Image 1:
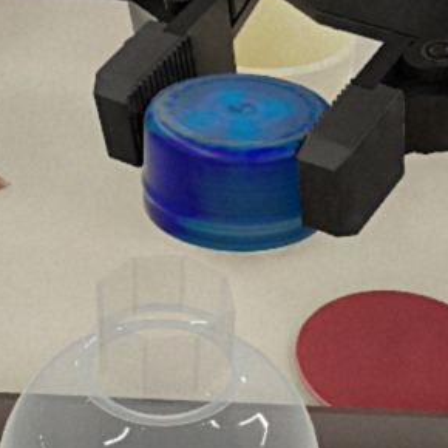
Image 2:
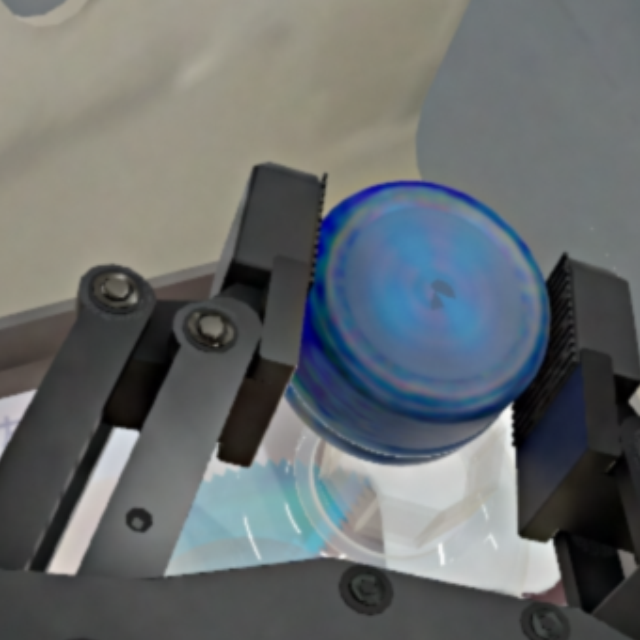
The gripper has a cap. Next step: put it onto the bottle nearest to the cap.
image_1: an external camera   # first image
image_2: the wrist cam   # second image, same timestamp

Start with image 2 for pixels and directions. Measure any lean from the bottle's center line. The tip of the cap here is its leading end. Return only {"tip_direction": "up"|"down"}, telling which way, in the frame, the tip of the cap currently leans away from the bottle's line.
{"tip_direction": "up"}

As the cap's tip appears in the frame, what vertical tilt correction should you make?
Tip tilted down

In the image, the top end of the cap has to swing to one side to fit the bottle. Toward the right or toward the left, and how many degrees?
Toward the left, 3°

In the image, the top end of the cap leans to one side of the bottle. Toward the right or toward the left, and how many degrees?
Toward the right, 3°

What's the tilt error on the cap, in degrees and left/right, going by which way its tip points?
3° left

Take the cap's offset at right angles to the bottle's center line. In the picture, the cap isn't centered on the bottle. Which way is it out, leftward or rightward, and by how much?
Leftward, 13.0 mm
